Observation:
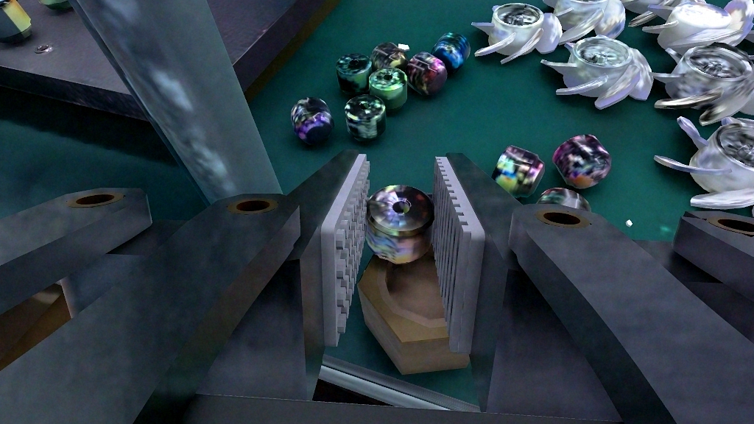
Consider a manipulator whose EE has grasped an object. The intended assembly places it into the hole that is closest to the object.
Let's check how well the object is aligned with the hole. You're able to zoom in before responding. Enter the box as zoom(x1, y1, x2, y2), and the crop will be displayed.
zoom(280, 140, 530, 390)
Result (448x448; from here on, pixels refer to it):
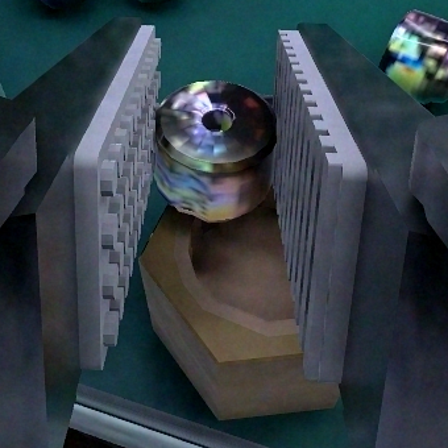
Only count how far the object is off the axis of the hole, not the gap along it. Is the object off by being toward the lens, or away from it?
Away from the lens, 8.8 mm.
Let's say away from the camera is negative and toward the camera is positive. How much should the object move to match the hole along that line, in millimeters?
+8.8 mm
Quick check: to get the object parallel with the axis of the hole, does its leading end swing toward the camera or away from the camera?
away
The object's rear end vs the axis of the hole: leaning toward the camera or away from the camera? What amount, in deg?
7 degrees away
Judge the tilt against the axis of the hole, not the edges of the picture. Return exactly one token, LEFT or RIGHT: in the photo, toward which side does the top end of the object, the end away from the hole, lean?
RIGHT
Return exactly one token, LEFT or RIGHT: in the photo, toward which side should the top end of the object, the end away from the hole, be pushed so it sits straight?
LEFT
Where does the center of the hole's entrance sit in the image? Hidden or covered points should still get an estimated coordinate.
(268, 243)
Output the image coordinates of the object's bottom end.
(210, 190)
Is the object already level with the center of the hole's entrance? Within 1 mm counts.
yes
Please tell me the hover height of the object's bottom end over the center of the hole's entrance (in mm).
0.9
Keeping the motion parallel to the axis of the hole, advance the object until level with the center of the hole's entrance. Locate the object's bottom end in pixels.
(210, 192)
